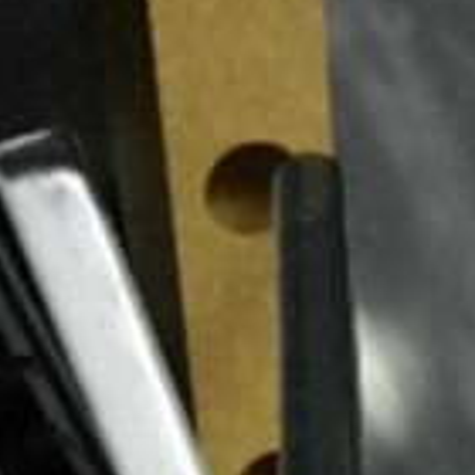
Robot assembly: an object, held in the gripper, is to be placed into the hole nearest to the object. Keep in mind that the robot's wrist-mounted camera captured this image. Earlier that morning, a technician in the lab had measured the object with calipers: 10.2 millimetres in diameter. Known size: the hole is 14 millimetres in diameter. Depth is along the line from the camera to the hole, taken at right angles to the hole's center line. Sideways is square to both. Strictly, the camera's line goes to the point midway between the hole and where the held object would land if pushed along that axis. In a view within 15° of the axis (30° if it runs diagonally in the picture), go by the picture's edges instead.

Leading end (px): (311, 185)
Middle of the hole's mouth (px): (253, 188)
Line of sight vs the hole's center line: 33 degrees
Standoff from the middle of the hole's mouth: 3 mm
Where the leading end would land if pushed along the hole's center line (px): (305, 175)
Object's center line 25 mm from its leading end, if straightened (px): (364, 284)
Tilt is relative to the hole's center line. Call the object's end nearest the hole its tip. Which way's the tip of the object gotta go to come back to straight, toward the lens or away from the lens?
Toward
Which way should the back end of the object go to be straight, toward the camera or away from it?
Away from the camera, by 7°.
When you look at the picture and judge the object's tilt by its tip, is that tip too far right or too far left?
The tip is too far right.
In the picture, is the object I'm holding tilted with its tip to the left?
No
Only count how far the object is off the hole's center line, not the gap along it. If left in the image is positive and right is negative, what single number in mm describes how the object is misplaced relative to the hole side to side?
-7 mm
